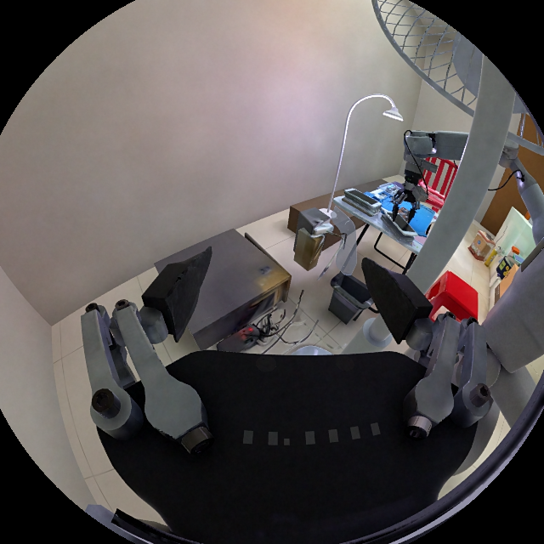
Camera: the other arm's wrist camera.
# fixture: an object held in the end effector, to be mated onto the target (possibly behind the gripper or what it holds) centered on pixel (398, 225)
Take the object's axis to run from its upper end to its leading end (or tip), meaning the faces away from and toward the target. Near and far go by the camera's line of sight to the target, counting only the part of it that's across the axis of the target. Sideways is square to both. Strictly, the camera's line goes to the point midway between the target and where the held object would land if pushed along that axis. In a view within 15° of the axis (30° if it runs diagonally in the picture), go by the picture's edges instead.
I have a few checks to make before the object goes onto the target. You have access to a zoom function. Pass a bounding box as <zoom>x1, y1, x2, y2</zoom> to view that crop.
<zoom>350, 170, 450, 270</zoom>
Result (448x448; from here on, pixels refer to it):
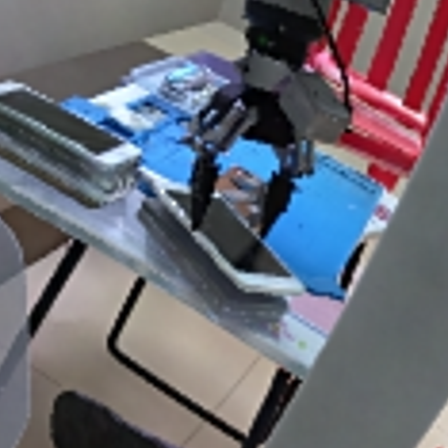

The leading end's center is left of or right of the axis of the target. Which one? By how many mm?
Can't tell exactly from this view: somewhere between 3.0 mm left and 11.0 mm right. A closer look or another angle would help.

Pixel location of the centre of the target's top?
[216, 247]

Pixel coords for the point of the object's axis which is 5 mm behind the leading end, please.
[226, 233]

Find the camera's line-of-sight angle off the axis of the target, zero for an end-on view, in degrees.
67.3

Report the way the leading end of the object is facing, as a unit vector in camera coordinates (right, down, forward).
[-0.07, 0.70, 0.71]

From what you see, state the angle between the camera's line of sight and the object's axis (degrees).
68.2

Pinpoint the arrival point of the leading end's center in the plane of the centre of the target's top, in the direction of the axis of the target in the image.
[218, 251]

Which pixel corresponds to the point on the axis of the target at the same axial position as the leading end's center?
[222, 234]
